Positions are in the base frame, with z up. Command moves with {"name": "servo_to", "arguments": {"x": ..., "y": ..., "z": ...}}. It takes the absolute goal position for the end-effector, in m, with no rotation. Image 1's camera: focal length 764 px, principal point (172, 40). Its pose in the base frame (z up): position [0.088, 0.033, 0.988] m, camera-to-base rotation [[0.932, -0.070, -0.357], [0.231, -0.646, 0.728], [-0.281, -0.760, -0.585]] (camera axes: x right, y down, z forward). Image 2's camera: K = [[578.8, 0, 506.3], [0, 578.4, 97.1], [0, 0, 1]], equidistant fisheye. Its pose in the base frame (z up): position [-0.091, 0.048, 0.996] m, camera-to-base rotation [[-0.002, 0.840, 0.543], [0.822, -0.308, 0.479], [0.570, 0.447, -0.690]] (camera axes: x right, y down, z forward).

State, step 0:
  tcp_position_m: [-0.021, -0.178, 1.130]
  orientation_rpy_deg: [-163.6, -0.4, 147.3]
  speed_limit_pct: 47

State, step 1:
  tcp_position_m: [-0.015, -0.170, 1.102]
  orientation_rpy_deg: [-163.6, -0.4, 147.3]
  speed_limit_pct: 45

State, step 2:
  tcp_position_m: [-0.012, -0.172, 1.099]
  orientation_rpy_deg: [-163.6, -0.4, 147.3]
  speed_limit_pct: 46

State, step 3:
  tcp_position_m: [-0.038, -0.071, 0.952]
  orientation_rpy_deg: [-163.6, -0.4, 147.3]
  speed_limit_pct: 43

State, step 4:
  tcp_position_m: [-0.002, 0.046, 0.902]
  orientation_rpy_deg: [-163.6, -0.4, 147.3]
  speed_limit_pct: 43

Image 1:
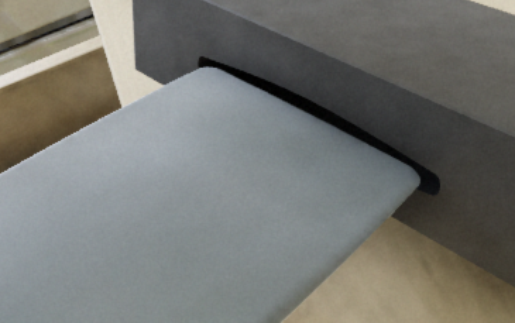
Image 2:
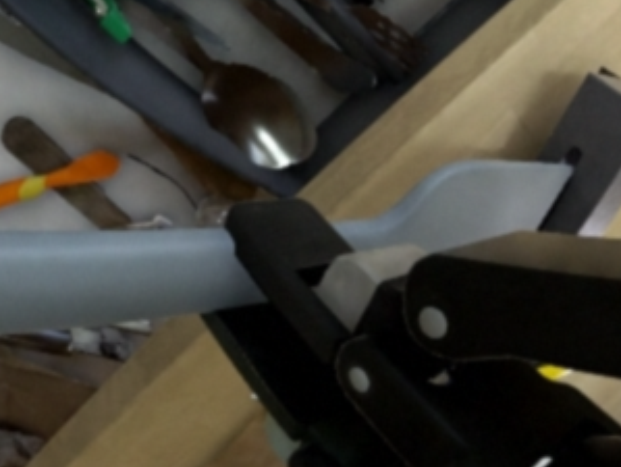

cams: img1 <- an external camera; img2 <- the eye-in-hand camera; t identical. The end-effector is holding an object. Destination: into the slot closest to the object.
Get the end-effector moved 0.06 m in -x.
{"name": "servo_to", "arguments": {"x": -0.062, "y": 0.046, "z": 0.902}}

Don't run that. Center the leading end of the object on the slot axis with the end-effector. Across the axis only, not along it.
{"name": "servo_to", "arguments": {"x": -0.004, "y": 0.046, "z": 0.900}}

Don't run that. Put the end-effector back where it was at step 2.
{"name": "servo_to", "arguments": {"x": -0.012, "y": -0.172, "z": 1.099}}
